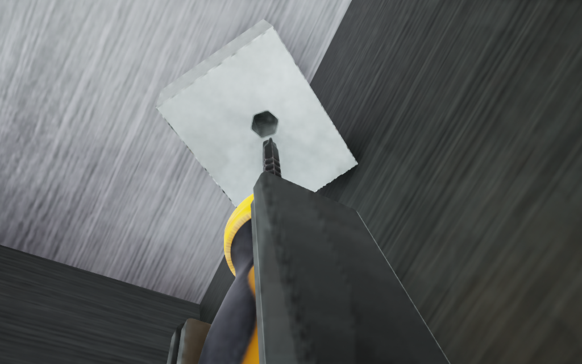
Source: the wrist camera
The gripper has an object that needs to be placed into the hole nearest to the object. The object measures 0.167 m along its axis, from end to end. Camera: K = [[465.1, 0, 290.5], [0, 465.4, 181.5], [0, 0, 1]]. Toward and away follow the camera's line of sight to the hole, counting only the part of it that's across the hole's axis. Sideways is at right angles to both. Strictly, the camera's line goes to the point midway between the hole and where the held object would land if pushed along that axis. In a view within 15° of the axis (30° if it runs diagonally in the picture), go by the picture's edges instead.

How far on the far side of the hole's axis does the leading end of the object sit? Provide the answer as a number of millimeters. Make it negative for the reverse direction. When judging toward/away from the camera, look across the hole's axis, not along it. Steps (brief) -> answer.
Leading end at [269, 140], hole at [264, 124]
Gap along the axis ≈ 13.3 mm
Pushed straight in, it lands at [265, 129]
Its miss has a component of 5.5 px farther from the camera
Scale that way ≈ 2.28 px/mm
Offset = 5.5 / 2.28 = 2.4 mm
Answer: 2.4

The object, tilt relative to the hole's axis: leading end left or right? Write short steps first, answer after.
Leading end at [269, 140]
20 mm back along its center line: [270, 158]
If it were straight, that would be at [276, 158]
The difference has a component of 5.5 px left
At about 2.81 px/mm, that's 5.5 / 2.81 = 2.0 mm
Its rear end leans asin(2.0 / 20) = 6° that way, so its leading end points right
Answer: Right
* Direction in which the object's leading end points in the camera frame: [-0.07, -0.41, 0.91]
